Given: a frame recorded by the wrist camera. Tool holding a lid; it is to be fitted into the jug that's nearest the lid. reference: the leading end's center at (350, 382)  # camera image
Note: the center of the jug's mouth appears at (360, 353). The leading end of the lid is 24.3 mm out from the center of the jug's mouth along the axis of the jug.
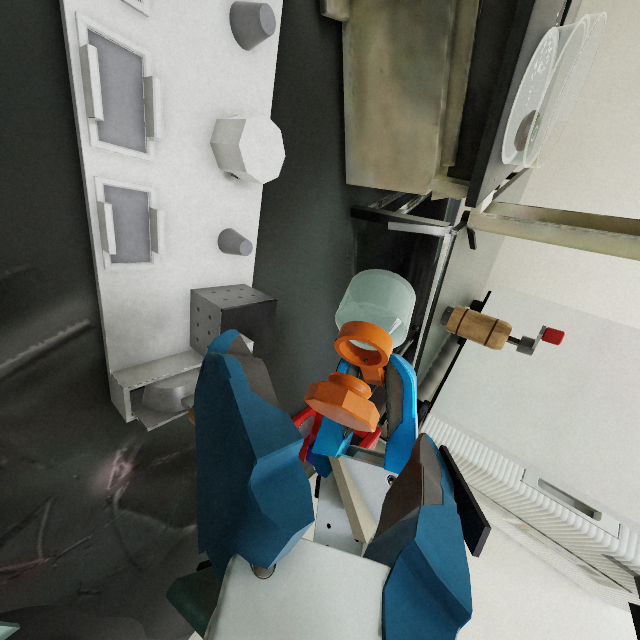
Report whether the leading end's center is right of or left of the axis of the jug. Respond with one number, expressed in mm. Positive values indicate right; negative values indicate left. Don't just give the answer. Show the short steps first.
Leading end at (350, 382), jug at (360, 353)
Gap along the axis ≈ 24.3 mm
Pushed straight in, it lands at (361, 352)
Its miss has a component of 0.7 px right
Scale that way ≈ 1.43 px/mm
Offset = 0.7 / 1.43 = 0.5 mm
So: 0.5
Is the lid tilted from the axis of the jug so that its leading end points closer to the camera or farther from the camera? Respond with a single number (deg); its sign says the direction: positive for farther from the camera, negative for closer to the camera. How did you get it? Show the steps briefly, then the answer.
If it were straight, the lid would be seen about 67° from end-on
It's seen about 72° from end-on
Its back end leans 72 - 67 = 5° farther from the camera, so its leading end points closer to the camera
So: -5
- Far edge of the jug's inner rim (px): (356, 363)
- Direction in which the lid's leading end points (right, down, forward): [0.40, -0.79, 0.46]
